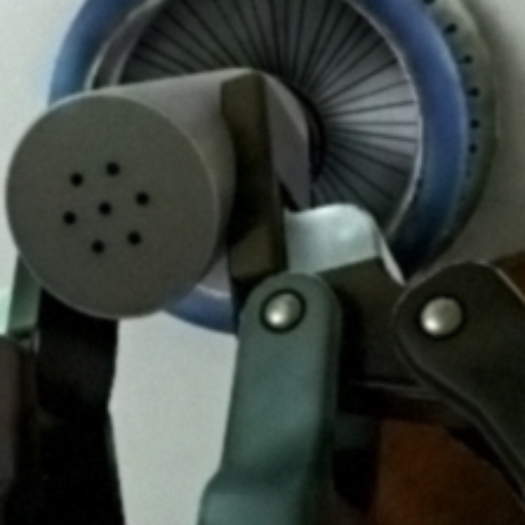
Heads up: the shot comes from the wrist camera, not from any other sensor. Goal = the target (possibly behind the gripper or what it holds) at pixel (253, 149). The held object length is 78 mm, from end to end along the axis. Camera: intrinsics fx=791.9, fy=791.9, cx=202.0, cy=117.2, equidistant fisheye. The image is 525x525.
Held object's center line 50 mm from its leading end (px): (171, 174)
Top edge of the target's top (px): (254, 86)
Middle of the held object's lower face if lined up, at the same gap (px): (248, 157)
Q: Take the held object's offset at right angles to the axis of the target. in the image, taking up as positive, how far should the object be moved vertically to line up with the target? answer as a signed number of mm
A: -4.3 mm
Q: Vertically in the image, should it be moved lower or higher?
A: Lower
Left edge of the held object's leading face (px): (173, 133)
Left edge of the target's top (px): (192, 146)
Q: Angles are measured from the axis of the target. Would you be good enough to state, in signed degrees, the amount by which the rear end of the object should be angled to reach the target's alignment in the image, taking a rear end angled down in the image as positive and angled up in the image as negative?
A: +6°
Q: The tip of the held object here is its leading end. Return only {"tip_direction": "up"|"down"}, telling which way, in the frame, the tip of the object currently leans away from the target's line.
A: {"tip_direction": "down"}
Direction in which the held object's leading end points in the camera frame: [0.27, -0.10, 0.96]
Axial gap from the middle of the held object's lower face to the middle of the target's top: 7.1 mm
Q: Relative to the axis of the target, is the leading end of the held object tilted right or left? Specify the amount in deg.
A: Right, 2°
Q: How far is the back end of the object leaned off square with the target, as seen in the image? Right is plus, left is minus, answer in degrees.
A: -2°
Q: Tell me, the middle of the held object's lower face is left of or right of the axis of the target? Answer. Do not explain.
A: Left
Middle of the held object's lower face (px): (239, 137)
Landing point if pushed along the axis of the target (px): (245, 131)
